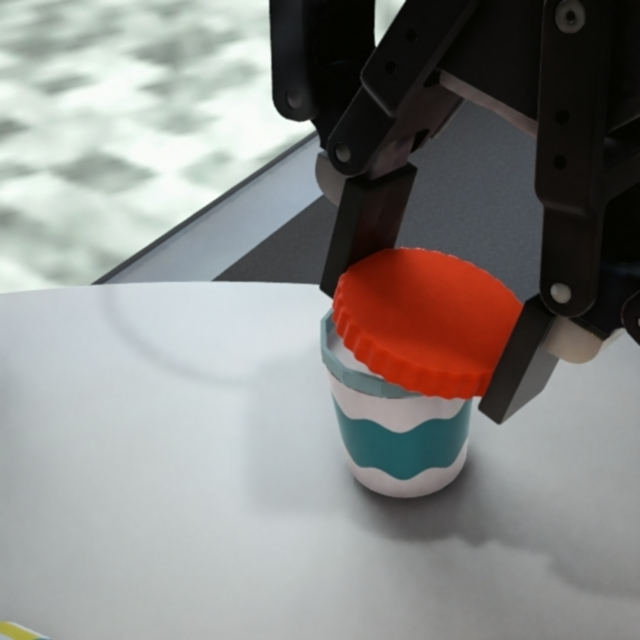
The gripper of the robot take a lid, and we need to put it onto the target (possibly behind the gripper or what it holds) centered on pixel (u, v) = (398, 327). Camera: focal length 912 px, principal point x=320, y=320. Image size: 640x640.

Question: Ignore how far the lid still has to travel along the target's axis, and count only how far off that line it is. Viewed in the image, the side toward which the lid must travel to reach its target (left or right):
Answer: Left
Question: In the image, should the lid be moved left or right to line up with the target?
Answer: Left
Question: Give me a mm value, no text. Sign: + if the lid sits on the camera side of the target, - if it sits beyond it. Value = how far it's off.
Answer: 16.4
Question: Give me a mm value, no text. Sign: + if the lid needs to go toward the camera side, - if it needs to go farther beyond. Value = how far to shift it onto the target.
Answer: -16.4
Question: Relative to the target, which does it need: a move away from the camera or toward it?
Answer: away
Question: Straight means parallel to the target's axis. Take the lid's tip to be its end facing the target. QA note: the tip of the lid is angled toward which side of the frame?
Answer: Left
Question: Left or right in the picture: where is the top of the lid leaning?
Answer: Right
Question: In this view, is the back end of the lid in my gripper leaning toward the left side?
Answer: No
